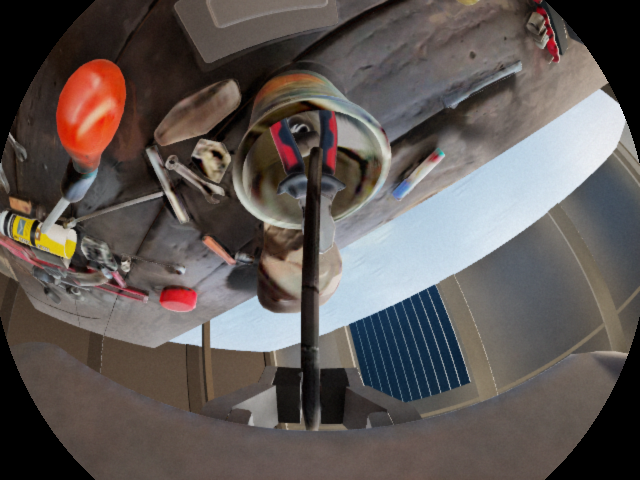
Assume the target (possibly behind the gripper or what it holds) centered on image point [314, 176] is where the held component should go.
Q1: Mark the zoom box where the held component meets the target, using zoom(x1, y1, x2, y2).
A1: zoom(180, 0, 490, 310)
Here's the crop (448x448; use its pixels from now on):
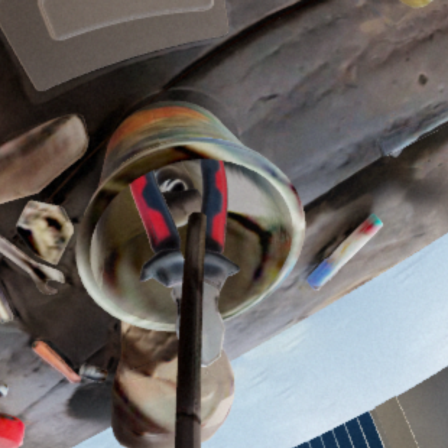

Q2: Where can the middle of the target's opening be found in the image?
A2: (194, 255)

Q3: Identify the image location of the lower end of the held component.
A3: (197, 218)

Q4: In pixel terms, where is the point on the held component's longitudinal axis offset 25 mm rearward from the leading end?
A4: (195, 265)

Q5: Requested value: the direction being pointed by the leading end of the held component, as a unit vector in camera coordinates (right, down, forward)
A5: [0.01, -0.92, 0.40]

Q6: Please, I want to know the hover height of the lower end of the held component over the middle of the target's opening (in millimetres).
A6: 4

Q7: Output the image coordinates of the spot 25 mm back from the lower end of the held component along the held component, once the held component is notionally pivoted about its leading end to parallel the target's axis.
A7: (209, 254)

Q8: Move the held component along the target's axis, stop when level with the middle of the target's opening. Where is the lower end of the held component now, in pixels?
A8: (195, 213)

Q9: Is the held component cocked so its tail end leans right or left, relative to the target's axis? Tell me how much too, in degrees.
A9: 13.9 deg left

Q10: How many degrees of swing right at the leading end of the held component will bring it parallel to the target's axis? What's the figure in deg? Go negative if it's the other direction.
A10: -13.9

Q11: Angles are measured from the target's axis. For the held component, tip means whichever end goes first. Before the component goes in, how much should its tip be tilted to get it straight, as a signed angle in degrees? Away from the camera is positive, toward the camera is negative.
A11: +9.8°

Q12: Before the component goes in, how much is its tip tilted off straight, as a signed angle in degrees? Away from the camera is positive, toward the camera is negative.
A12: -9.8°

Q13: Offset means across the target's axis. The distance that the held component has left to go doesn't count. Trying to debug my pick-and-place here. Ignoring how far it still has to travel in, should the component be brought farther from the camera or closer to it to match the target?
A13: Farther

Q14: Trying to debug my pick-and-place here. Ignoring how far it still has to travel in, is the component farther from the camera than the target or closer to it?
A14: Closer
